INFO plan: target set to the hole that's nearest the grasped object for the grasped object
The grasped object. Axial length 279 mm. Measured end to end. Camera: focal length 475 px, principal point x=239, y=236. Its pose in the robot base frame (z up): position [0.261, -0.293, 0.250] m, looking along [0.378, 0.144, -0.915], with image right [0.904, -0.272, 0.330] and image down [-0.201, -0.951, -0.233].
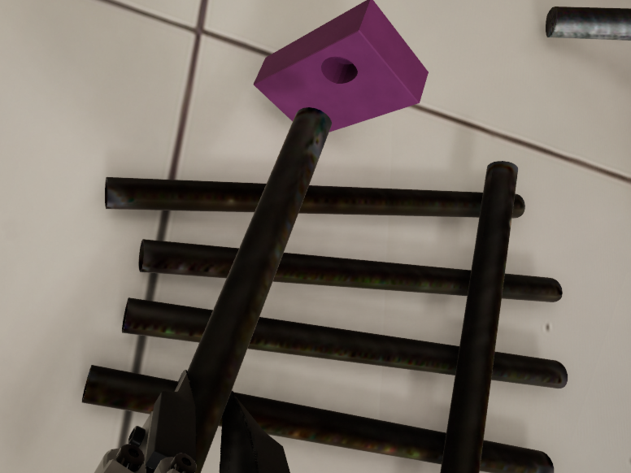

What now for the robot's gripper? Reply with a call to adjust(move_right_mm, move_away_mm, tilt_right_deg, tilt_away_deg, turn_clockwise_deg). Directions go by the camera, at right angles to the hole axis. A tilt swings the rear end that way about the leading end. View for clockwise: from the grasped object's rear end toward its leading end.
adjust(3.0, 0.3, 0, 5, 0)

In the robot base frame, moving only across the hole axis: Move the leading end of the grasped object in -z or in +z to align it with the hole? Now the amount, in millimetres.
+z, 1 mm

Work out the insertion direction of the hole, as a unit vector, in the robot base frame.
[0.63, 0.78, 0.00]

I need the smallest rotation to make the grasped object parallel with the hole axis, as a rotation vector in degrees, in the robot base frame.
[4, -3, 2]
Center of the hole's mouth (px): x=339, y=70
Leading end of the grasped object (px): x=313, y=121
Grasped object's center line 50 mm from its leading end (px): x=280, y=202
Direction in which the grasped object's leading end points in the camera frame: [0.36, -0.83, 0.43]
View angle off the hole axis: 48 degrees
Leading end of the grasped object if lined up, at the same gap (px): x=319, y=123
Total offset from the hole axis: 3 mm
